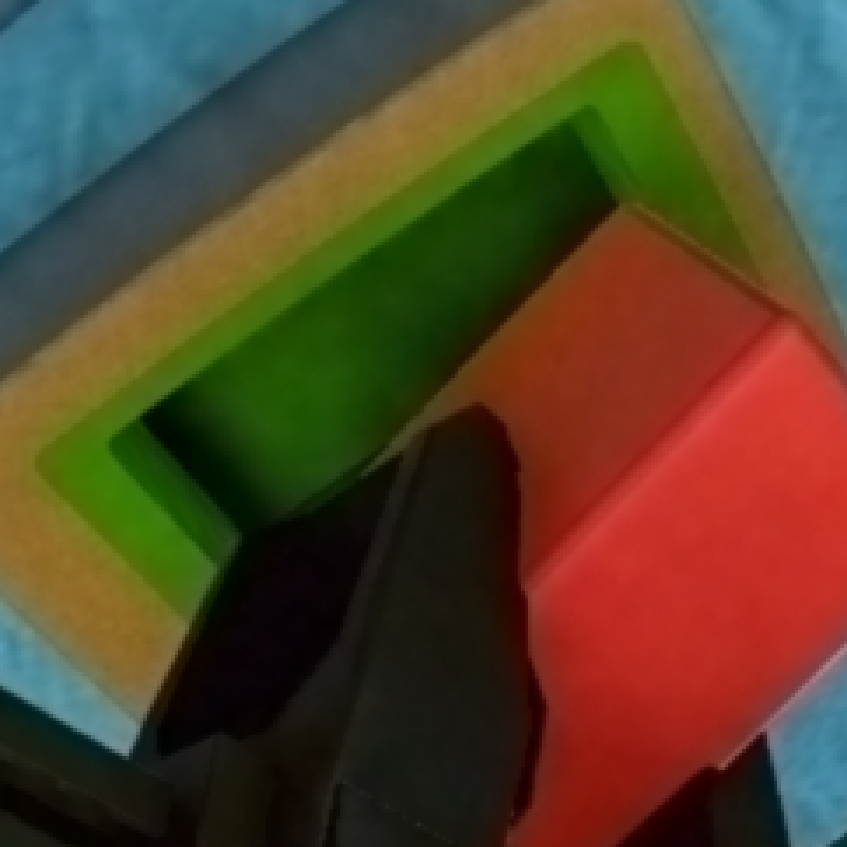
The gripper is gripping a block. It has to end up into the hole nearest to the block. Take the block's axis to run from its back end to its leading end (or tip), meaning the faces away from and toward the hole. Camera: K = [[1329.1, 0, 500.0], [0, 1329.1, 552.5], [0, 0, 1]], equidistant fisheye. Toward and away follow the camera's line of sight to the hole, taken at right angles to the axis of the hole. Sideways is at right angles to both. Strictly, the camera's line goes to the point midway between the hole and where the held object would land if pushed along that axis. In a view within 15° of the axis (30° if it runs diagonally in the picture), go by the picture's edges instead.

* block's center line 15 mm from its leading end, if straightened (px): (552, 607)
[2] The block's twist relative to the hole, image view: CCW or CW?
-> CCW
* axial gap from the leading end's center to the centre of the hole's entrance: 19 mm
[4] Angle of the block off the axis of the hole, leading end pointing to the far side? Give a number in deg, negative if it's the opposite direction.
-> 2
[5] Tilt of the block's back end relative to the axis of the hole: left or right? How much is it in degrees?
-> right, 2°
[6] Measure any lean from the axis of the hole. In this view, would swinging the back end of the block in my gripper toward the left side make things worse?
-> No
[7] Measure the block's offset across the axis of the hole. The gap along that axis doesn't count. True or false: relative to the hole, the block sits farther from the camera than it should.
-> True
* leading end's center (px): (501, 518)
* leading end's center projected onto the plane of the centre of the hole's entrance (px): (448, 426)
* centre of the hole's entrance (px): (419, 376)
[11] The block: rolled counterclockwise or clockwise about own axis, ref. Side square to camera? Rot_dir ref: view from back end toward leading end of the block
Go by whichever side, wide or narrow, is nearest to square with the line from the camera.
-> counterclockwise
